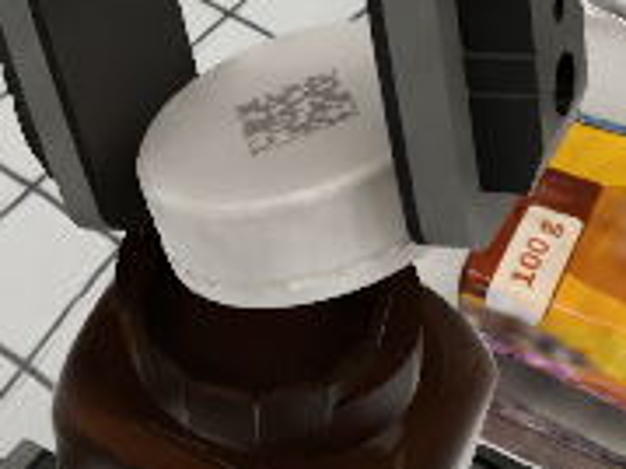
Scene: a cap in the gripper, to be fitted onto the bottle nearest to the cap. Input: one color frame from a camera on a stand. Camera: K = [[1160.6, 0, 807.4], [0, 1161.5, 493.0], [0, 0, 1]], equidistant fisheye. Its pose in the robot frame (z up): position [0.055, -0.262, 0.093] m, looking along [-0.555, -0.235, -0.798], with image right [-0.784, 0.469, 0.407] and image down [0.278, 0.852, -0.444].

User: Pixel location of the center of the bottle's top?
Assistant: [258, 285]

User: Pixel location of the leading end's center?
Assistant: [324, 194]

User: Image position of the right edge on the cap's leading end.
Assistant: [488, 158]

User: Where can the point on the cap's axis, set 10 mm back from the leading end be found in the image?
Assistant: [302, 122]

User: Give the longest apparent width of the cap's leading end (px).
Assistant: 335

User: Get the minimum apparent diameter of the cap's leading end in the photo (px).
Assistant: 181

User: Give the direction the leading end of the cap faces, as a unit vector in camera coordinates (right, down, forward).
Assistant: [-0.01, 0.62, 0.78]

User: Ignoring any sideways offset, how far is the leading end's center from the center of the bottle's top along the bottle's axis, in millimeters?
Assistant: 12.0 mm

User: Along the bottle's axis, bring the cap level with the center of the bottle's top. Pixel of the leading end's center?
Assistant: [316, 257]

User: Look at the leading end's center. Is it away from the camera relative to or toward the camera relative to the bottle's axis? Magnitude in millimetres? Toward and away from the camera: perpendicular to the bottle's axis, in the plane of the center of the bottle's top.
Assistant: 4.7 mm away

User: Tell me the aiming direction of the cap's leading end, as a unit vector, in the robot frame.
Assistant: [-0.25, 0.34, -0.91]

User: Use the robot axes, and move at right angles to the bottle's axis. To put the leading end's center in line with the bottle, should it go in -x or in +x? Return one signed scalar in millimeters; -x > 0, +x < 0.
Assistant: -8.2

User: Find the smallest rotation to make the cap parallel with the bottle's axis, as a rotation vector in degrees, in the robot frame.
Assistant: [-20, -15, 0]

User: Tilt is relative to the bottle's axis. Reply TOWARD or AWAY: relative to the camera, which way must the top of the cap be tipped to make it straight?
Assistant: TOWARD

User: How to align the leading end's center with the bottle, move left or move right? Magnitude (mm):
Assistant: 7.0 mm left

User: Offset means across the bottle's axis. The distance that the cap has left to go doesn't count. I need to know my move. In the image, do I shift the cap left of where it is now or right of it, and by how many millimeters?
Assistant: Left of it, 7.0 mm
